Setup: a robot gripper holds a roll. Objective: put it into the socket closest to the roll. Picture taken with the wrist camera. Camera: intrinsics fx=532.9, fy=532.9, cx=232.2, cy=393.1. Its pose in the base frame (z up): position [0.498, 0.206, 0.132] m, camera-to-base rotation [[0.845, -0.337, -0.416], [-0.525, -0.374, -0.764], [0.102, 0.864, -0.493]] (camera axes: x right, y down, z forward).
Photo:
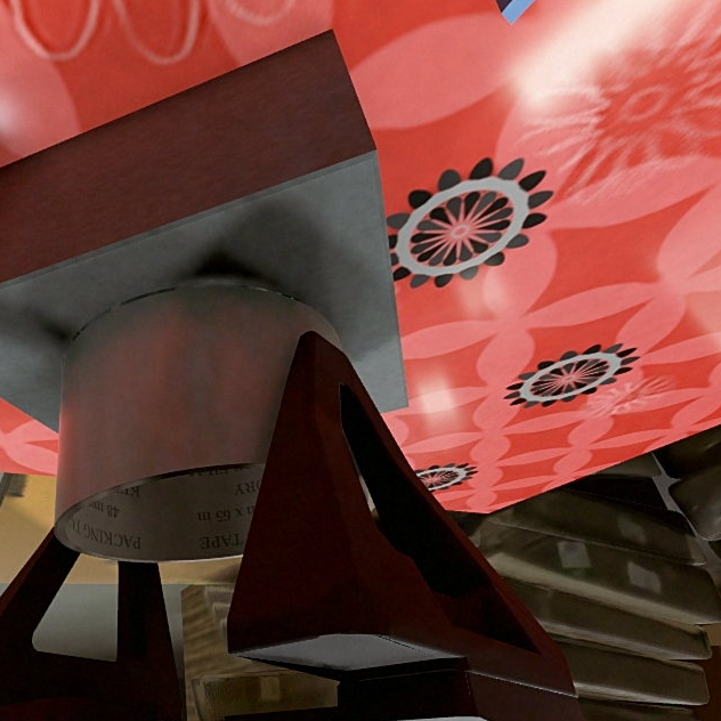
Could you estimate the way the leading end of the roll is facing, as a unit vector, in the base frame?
[-0.01, 0.01, -1.00]
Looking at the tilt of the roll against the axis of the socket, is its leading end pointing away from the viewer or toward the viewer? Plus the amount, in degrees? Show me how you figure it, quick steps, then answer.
If it were straight, the roll would be seen about 58° from end-on
It's seen about 59° from end-on
Its back end leans 59 - 58 = 1° away from the viewer, so its leading end points toward the viewer
Answer: toward, 1°
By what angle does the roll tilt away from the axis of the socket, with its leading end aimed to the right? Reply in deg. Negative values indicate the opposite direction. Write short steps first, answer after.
Leading end at [205, 378]
30 mm back along its center line: [214, 470]
If it were straight, that would be at [213, 470]
The difference has a component of 1.1 px to the right
At about 3.64 px/mm, that's 1.1 / 3.64 = 0.3 mm
Its back end leans asin(0.3 / 30) = 1° that way, so its leading end points to the left
Answer: -1
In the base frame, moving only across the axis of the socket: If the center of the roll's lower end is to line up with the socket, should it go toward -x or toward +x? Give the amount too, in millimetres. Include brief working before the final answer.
Move to the right ≈ -0.4 mm, along [0.85, -0.53, 0.00]
Move away from the viewer ≈ 3.5 mm, along [-0.53, -0.85, 0.00]
x: -0.4 × 0.85 + 3.5 × -0.53 = -2.2 mm
Answer: -x, 2.2 mm
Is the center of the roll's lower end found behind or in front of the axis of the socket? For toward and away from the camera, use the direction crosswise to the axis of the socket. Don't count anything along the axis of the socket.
in front
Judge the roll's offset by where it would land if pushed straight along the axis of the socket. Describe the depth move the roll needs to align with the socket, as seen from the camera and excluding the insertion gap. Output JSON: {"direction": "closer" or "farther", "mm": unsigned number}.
{"direction": "farther", "mm": 3.5}
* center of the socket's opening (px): [203, 375]
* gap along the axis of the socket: 3.0 mm
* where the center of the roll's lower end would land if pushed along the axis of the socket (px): [204, 369]
